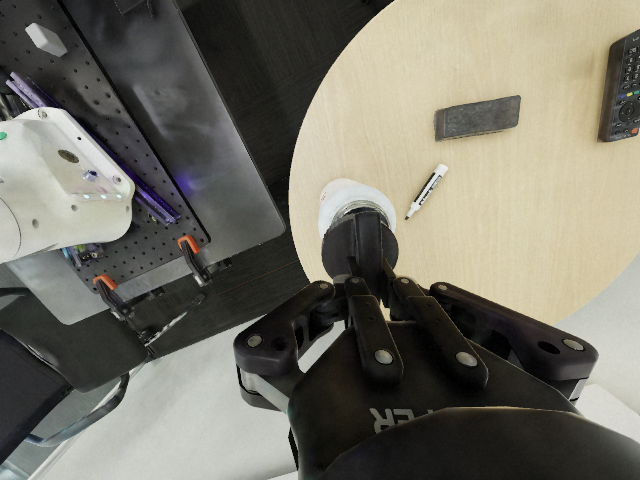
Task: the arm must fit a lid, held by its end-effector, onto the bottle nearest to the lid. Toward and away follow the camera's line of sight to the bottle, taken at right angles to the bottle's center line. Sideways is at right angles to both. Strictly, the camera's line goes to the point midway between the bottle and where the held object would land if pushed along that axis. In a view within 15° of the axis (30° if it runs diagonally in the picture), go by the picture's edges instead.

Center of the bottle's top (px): (362, 233)
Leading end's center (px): (356, 246)
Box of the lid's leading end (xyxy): [321, 212, 391, 277]
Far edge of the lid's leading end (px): (371, 274)
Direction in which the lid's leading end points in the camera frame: [0.01, -0.32, 0.95]
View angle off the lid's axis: 22.5 degrees
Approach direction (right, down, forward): [0.01, -0.31, 0.95]
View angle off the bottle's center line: 19.7 degrees

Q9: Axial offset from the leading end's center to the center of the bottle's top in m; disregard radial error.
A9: Unclear at this size: probably 0.0000 to 0.0200 m. A closer look would settle it.
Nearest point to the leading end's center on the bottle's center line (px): (364, 237)
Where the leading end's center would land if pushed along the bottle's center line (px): (354, 242)

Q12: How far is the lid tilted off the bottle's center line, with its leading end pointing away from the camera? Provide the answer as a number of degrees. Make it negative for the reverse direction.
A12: -0.5

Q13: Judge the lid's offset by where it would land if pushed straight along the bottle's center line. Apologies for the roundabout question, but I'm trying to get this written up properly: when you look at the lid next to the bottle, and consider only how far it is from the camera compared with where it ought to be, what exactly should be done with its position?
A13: Move it closer to the camera

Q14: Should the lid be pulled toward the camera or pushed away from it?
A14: pulled

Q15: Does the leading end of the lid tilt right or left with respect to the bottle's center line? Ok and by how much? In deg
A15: Right, 0.6 degrees

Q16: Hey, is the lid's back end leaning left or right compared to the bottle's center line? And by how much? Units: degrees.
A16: Left, 0.6 degrees

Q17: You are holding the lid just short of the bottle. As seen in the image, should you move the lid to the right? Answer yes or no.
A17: Yes
